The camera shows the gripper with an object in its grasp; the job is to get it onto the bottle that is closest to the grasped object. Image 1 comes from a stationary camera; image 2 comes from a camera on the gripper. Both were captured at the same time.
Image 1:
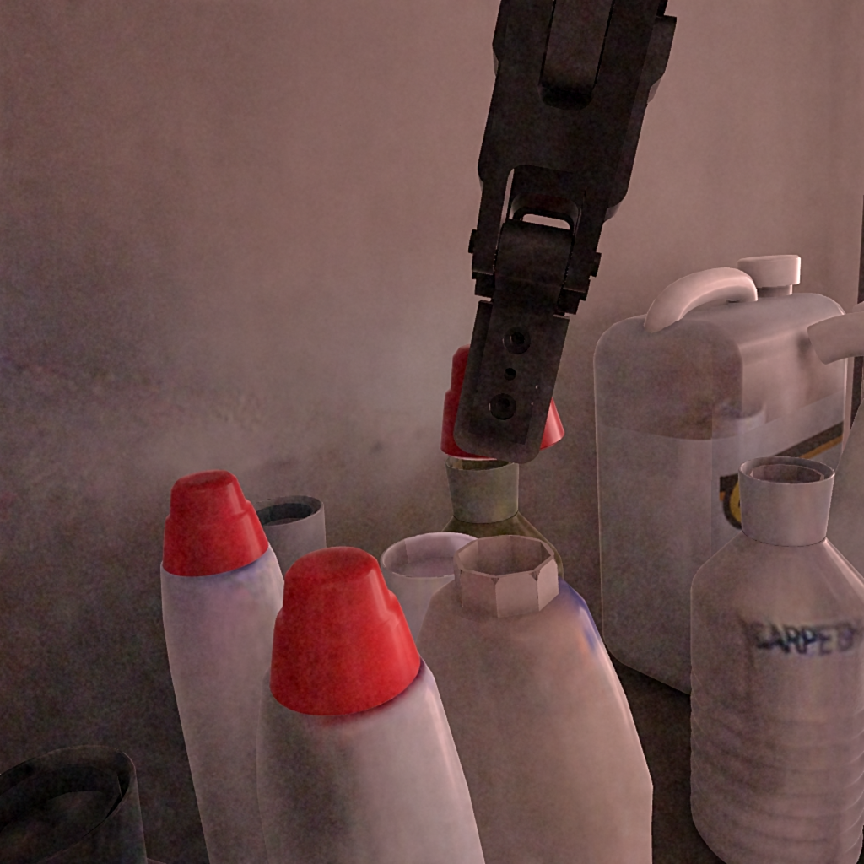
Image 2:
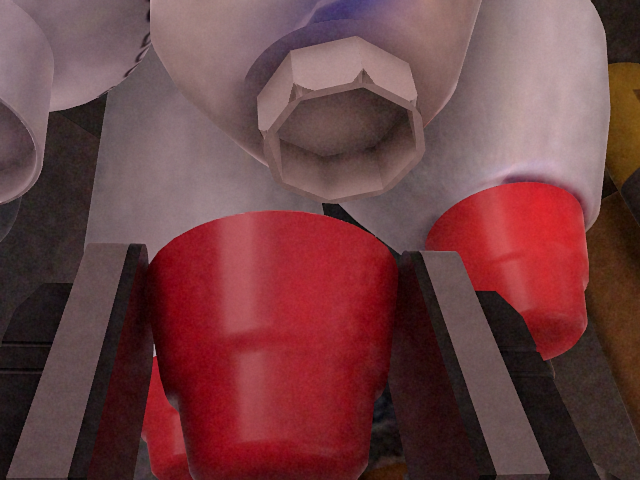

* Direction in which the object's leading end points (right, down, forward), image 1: [0.14, 0.96, 0.23]
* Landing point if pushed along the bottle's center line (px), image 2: (264, 145)

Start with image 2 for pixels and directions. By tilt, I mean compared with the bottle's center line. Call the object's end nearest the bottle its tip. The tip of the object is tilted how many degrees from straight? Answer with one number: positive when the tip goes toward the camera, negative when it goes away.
+3°

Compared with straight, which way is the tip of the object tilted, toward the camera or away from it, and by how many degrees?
Toward the camera, 3°
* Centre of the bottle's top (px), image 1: (503, 554)
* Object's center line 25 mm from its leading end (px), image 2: (279, 460)
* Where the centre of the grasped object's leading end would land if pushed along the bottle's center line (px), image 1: (508, 534)
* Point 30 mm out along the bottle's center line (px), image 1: (496, 450)
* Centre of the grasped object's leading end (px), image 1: (502, 442)
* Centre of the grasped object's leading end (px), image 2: (273, 283)

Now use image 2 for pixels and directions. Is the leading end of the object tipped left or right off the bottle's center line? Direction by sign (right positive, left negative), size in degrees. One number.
+2

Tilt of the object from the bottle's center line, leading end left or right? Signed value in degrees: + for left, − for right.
-2
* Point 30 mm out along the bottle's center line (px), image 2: (369, 294)
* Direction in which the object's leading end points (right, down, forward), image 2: [-0.07, -0.81, 0.59]
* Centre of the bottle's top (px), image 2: (345, 148)

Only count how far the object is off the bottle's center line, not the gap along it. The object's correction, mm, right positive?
13 mm

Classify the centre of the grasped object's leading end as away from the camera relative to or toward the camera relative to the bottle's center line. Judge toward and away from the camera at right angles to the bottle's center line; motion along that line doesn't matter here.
Toward

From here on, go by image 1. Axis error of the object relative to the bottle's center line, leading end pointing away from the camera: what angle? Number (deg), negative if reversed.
-1

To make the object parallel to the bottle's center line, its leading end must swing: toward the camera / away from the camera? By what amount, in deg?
Away, 1°

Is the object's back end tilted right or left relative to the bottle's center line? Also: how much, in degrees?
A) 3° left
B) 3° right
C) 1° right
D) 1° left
A

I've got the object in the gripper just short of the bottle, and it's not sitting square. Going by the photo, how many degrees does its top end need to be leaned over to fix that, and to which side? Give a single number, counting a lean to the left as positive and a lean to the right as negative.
-3°
